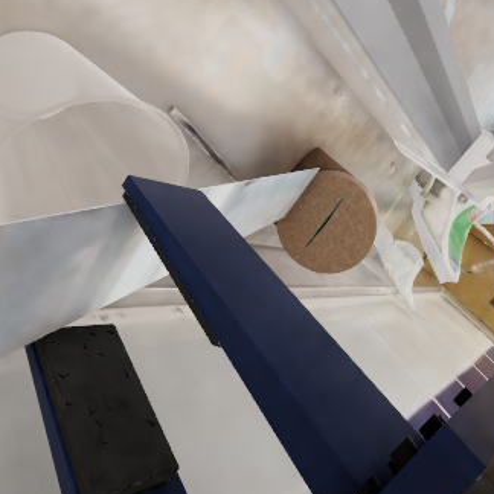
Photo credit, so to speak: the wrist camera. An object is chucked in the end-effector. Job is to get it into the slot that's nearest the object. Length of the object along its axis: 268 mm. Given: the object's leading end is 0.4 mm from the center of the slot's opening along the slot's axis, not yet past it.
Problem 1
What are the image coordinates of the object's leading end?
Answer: (301, 192)
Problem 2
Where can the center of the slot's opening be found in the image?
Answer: (324, 223)
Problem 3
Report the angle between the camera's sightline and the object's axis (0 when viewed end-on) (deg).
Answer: 16 degrees
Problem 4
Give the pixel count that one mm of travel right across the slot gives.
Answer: 1.2
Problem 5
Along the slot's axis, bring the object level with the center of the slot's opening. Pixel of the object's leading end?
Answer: (301, 192)
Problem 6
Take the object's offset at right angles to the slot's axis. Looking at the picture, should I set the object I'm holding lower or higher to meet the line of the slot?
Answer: lower
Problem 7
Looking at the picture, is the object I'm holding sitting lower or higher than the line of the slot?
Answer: higher
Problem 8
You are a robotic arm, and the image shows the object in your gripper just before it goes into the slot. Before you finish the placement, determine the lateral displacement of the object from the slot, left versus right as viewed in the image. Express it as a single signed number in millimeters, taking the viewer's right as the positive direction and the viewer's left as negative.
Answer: -19 mm
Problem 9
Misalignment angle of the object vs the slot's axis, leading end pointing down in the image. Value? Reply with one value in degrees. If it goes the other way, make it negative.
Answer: 1
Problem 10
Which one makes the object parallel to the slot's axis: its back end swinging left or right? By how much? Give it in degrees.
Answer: right, 1 degree
